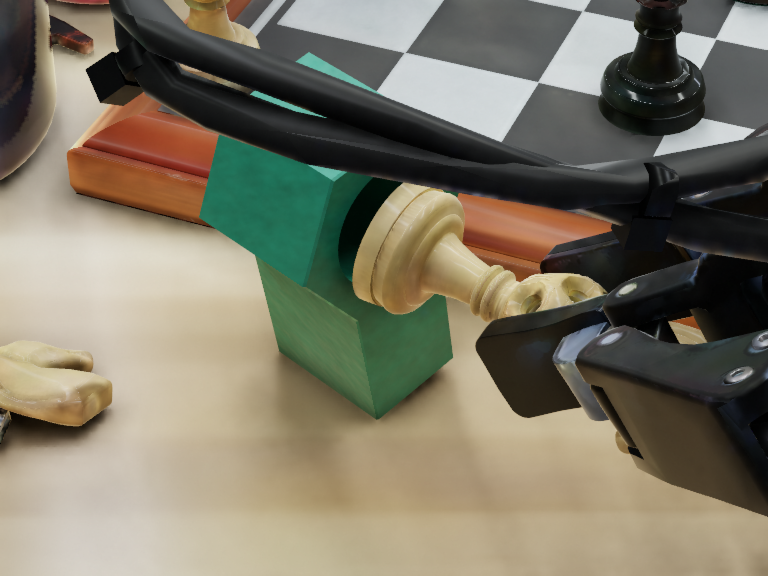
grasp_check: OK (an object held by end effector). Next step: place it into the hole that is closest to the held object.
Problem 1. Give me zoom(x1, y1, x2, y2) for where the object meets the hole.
zoom(310, 120, 600, 410)
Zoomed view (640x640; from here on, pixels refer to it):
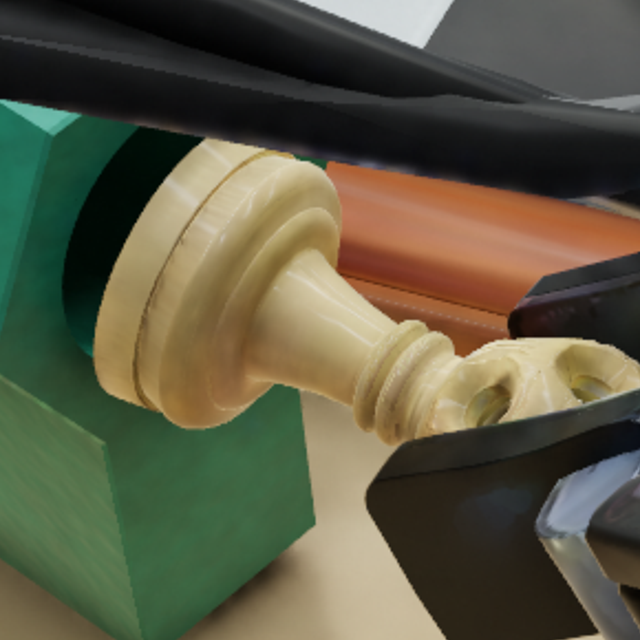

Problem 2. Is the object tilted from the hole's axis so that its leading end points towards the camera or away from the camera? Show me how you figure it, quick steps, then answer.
If it were straight, the object would be seen about 56° from end-on
It's seen about 67° from end-on
Its rear end leans 67 - 56 = 11° away from the camera, so its leading end points towards the camera
Answer: Towards

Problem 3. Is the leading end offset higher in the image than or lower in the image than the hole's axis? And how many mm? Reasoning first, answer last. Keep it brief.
Leading end at (183, 261), hole at (174, 226)
Gap along the axis ≈ 3.3 mm
Pushed straight in, it lands at (160, 247)
Its miss has a component of 24.6 px down in the image
Scale that way ≈ 9.8 px/mm
Offset = 24.6 / 9.8 = 2.5 mm
Answer: Lower, 2.5 mm

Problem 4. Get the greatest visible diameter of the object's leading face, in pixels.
303 px

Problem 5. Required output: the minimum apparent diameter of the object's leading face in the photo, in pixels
118 px

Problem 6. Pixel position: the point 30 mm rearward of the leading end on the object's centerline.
(427, 394)

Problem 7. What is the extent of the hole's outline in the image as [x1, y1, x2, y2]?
[62, 86, 282, 364]

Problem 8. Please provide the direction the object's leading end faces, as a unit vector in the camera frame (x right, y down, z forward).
[-0.81, -0.45, 0.38]

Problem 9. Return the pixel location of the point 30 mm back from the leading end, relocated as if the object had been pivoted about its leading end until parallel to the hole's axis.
(396, 396)
